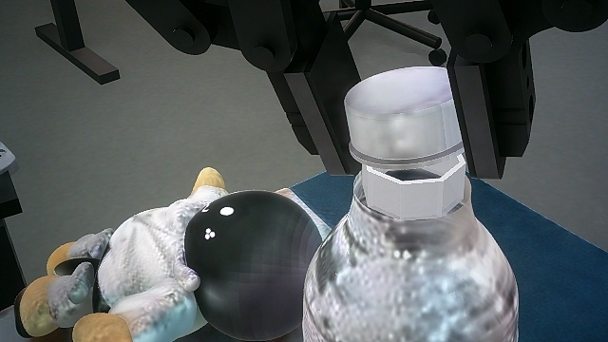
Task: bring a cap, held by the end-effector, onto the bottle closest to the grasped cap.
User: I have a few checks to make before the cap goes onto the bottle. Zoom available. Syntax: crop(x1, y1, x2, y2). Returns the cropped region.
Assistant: crop(300, 50, 500, 250)
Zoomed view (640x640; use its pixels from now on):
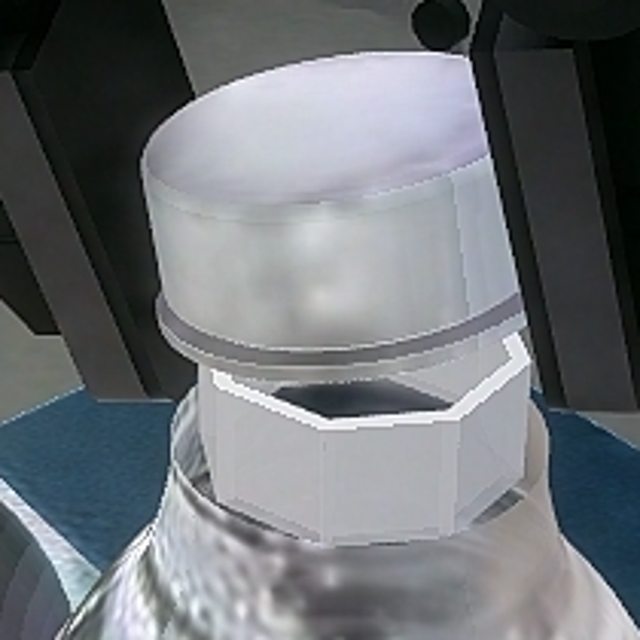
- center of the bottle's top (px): (361, 339)
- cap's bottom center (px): (360, 288)
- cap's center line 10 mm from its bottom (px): (343, 168)
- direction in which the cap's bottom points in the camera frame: [0.19, 0.88, 0.44]
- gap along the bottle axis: 3.5 mm
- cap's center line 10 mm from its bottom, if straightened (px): (362, 172)
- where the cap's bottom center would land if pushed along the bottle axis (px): (359, 326)
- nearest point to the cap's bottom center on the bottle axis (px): (362, 300)

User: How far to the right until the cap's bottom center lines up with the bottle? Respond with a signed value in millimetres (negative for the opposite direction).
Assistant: 0.2

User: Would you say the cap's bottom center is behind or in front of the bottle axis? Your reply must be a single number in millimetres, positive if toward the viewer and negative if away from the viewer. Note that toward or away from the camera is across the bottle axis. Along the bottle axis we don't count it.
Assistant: -1.8

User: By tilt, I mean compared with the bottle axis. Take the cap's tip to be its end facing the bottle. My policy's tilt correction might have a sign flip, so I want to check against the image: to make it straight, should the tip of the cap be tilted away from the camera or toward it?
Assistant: The tip should be tilted away from the camera.

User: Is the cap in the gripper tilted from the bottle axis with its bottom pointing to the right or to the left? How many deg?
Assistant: 8 degrees right

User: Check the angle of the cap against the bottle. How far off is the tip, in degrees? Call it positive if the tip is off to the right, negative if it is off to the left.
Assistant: +8°
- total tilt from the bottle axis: 10 degrees
